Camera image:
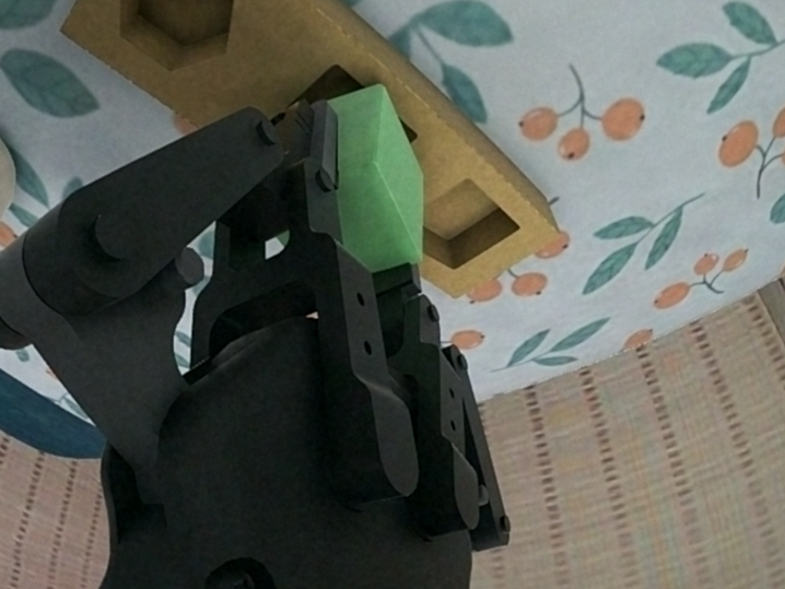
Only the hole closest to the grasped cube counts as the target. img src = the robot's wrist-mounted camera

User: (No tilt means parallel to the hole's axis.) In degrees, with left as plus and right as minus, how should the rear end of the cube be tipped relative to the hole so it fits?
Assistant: -8°
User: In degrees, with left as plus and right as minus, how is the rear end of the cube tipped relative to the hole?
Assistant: +8°
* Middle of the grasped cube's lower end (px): [350, 147]
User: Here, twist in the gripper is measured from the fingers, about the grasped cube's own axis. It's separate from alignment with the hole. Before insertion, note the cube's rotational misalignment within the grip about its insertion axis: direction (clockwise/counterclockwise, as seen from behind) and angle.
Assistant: Clockwise, 8°
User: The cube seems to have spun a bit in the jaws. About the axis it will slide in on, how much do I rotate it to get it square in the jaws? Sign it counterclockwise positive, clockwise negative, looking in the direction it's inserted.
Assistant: 8°
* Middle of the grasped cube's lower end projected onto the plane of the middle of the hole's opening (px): [350, 138]
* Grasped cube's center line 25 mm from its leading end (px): [340, 198]
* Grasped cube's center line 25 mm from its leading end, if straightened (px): [352, 200]
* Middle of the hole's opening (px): [337, 136]
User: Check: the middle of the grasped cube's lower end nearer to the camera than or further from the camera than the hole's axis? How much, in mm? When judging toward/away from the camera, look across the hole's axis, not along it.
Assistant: Further, 0.8 mm
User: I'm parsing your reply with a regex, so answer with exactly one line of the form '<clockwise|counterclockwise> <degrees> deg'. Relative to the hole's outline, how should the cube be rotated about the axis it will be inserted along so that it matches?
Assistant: counterclockwise 21 deg
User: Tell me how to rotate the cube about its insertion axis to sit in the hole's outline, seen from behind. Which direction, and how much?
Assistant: Counterclockwise, 21 degrees
